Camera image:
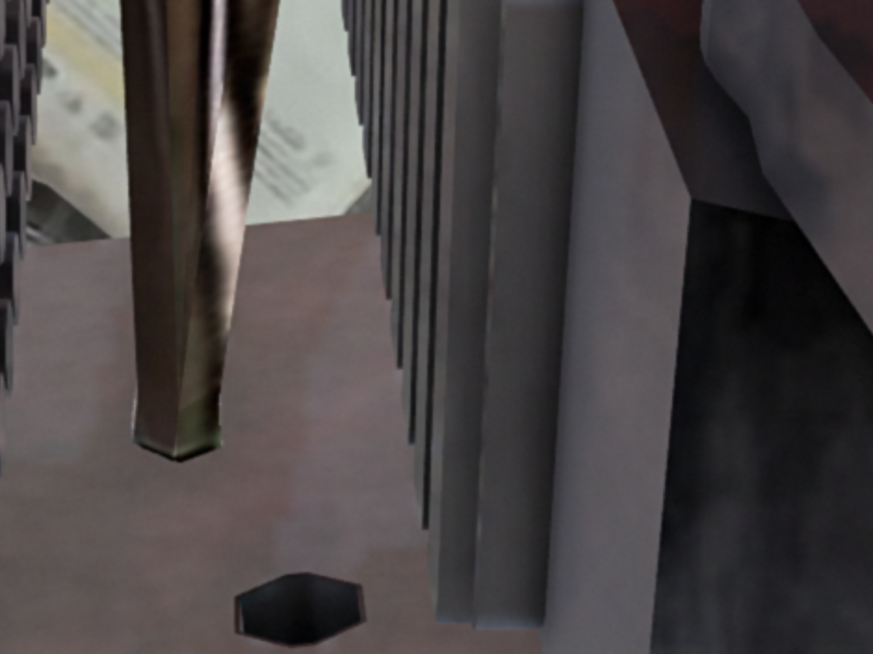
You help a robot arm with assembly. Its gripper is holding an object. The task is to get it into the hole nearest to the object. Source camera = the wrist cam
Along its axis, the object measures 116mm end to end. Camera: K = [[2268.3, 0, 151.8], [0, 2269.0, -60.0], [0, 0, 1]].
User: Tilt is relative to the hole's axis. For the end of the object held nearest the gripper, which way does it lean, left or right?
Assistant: right

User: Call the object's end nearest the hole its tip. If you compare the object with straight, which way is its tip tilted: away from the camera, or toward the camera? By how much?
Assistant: Away from the camera, 10 degrees

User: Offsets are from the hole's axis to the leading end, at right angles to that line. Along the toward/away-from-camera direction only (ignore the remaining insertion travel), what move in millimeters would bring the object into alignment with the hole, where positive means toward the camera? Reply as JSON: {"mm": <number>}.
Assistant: {"mm": 0.7}

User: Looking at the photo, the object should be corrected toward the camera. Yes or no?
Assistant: Yes

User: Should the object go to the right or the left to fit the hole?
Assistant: It should go to the right.

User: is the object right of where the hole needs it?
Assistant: no
